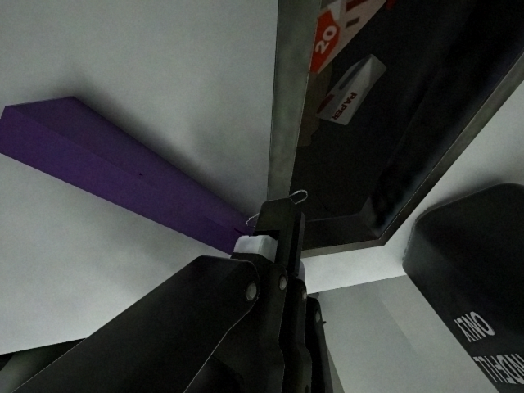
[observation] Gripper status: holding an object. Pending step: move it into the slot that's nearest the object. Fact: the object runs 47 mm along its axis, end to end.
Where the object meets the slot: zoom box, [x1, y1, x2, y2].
[190, 170, 290, 270]
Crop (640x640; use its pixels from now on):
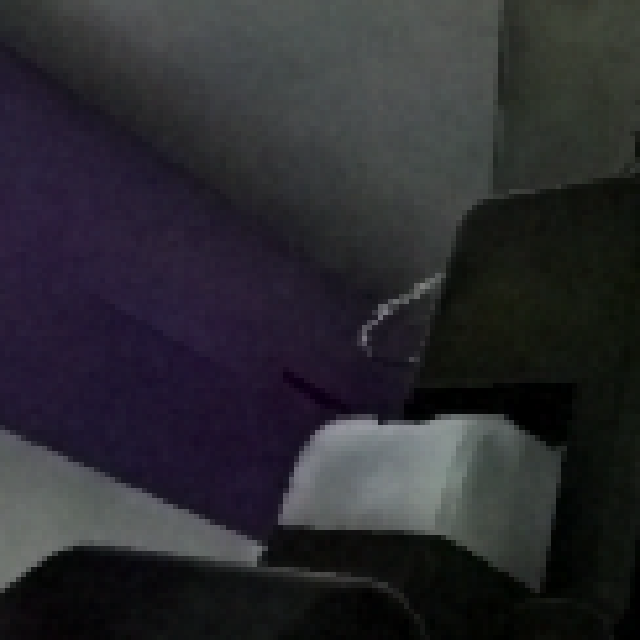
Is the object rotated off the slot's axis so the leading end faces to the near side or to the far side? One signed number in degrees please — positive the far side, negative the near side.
-1.2
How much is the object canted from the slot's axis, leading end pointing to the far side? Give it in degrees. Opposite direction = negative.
-1.2
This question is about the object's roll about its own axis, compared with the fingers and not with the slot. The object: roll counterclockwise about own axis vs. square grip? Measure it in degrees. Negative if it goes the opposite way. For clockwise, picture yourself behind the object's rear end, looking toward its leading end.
-5.5
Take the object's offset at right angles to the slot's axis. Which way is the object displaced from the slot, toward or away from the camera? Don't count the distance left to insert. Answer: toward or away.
away
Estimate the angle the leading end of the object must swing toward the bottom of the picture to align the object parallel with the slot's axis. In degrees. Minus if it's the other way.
6.3
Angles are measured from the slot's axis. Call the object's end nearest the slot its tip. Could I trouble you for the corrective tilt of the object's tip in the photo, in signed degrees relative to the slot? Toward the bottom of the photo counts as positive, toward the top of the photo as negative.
+6.3°
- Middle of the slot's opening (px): (318, 395)
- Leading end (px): (368, 356)
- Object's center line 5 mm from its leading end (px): (405, 336)
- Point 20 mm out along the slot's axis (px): (457, 297)
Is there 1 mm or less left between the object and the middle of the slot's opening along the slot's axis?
No
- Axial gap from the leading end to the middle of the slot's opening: 6.4 mm
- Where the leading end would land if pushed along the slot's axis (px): (326, 386)
